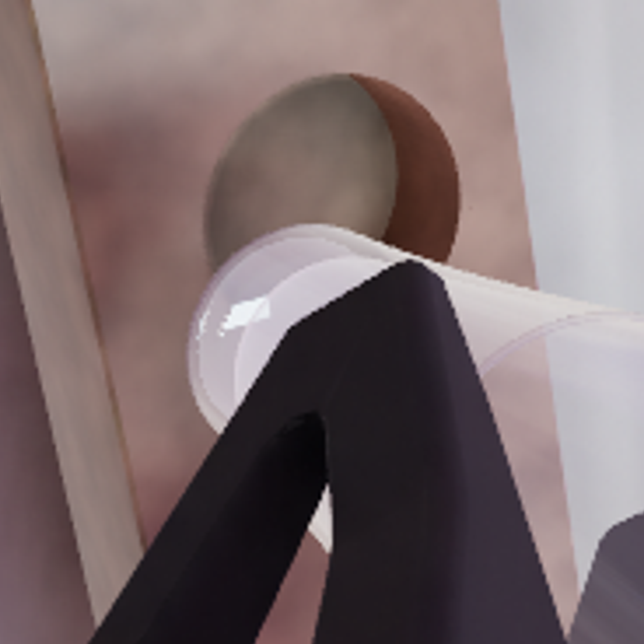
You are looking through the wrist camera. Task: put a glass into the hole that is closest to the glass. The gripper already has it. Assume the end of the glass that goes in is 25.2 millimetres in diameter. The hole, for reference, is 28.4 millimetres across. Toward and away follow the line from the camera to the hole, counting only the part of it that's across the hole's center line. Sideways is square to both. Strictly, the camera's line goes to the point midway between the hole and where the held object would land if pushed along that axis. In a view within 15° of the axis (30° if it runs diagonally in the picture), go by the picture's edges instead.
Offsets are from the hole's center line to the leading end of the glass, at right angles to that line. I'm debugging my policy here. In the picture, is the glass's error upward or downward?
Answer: Downward
